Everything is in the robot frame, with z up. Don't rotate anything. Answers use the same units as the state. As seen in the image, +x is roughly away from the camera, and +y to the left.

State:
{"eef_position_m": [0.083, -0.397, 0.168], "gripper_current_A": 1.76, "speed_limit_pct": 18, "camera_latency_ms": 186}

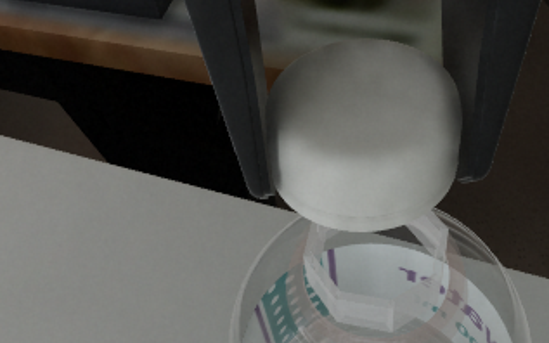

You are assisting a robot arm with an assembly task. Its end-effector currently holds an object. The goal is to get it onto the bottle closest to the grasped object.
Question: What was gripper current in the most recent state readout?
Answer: 1.76 A
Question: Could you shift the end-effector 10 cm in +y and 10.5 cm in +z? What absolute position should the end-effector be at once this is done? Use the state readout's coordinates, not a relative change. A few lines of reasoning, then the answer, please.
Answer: Now at [0.083, -0.397, 0.168]
Move by [0.000, 0.100, 0.105]
x: 0.083 + 0.000 = 0.083
y: -0.397 + 0.100 = -0.297
z: 0.168 + 0.105 = 0.273
Answer: [0.083, -0.297, 0.273]
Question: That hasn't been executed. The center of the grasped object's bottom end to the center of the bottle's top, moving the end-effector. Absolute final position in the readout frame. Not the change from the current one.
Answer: [0.074, -0.399, 0.156]
